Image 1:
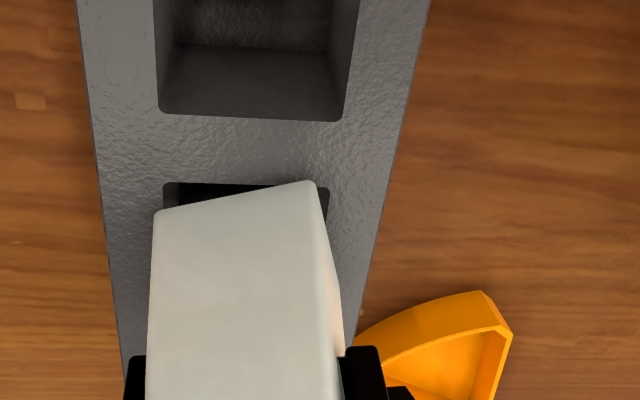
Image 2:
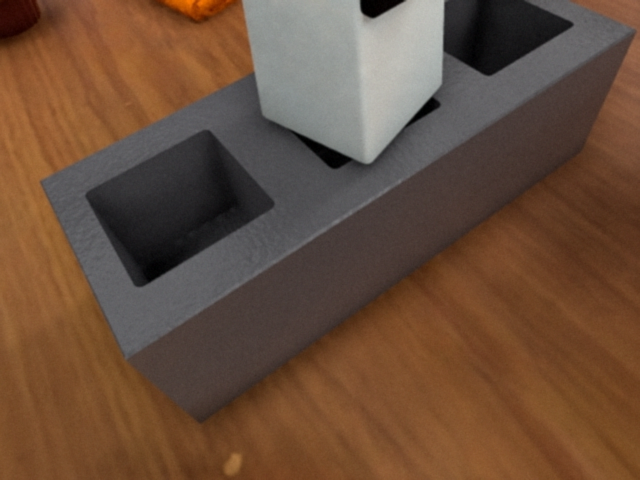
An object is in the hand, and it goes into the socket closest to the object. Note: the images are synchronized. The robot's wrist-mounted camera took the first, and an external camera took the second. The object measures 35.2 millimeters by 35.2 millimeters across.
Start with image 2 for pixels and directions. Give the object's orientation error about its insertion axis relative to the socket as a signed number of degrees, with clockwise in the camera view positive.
-16.7°
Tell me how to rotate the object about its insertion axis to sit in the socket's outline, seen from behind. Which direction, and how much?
Clockwise, 16.7 degrees
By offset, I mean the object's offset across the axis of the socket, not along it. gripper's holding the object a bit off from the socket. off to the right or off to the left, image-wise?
to the right
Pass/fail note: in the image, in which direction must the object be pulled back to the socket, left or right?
Left
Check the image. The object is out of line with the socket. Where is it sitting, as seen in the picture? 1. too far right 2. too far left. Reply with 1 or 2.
1
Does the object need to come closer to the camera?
No.
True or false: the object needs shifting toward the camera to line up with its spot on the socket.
False
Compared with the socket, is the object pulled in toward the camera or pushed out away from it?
Pulled in
